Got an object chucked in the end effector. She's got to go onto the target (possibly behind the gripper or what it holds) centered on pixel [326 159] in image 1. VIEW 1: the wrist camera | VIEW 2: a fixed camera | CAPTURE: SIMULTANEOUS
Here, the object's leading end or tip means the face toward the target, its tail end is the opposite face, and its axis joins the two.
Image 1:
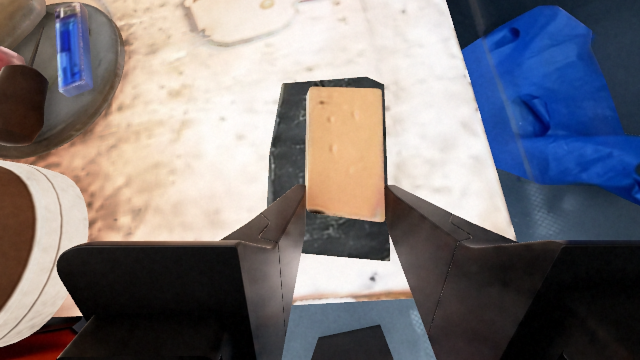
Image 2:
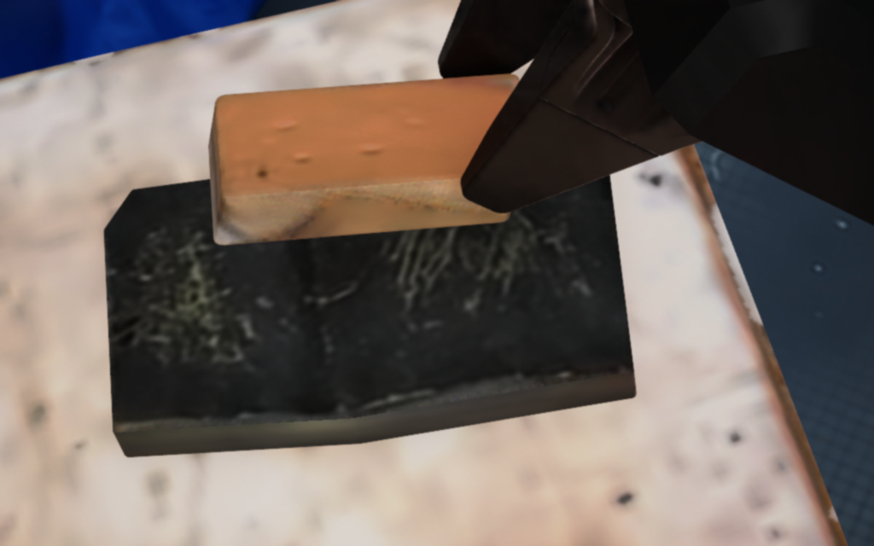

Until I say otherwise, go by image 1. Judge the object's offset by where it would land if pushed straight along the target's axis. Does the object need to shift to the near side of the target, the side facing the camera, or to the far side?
far
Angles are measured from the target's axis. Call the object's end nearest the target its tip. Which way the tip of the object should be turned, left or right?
It should be turned to the right.
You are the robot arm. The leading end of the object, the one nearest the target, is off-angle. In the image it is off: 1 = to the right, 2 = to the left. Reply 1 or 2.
2
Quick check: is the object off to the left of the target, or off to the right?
It's off to the right.
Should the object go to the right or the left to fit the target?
It should go to the left.
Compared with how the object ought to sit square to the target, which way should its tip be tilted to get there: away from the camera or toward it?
Toward it
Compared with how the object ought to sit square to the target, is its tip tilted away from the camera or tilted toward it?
Away from the camera
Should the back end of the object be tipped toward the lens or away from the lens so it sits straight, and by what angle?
Away from the lens, 7°
